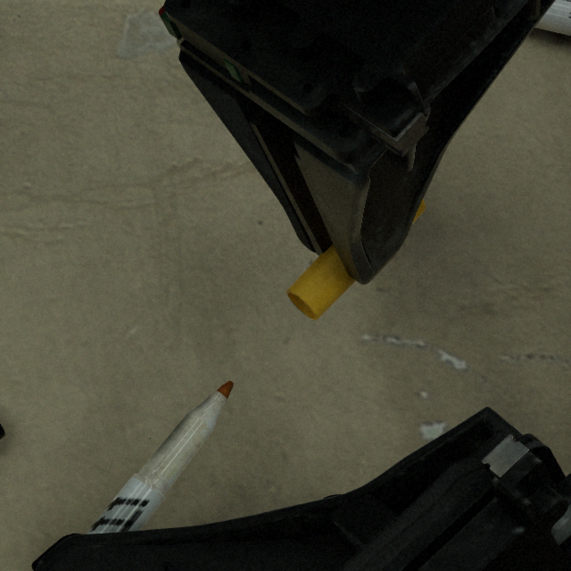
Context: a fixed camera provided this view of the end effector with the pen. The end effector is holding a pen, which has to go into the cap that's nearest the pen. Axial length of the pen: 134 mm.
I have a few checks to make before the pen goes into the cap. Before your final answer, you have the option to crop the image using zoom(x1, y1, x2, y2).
zoom(120, 260, 370, 510)
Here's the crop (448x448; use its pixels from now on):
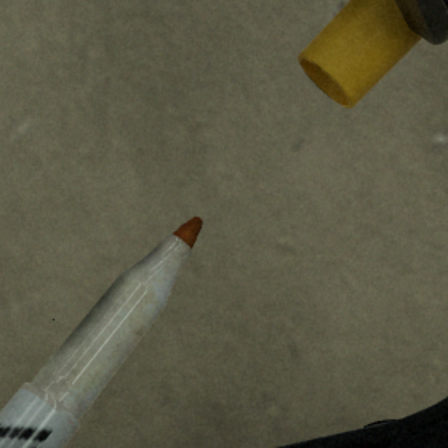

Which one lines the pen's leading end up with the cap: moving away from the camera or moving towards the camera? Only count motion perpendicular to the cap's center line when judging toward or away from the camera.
away

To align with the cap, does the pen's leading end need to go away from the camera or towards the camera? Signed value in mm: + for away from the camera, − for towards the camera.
2.6

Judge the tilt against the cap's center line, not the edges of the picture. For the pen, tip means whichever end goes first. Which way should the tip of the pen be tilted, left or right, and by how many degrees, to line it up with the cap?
Right, 5.3 degrees

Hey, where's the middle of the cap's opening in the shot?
(324, 82)

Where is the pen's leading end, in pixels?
(200, 218)

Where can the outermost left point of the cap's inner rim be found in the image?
(301, 59)

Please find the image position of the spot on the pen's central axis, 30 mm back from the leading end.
(69, 383)

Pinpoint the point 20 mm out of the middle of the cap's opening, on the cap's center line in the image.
(229, 181)

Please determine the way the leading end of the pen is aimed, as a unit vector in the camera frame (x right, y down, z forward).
[0.60, -0.75, 0.27]

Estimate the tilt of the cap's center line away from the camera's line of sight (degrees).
77.6°

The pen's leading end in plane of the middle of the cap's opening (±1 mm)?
no

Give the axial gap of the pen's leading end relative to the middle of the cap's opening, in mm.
27.1 mm

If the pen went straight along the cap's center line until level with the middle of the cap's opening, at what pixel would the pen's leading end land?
(330, 82)

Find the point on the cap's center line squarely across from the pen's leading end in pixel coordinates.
(194, 217)

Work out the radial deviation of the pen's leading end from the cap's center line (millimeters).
2.7 mm
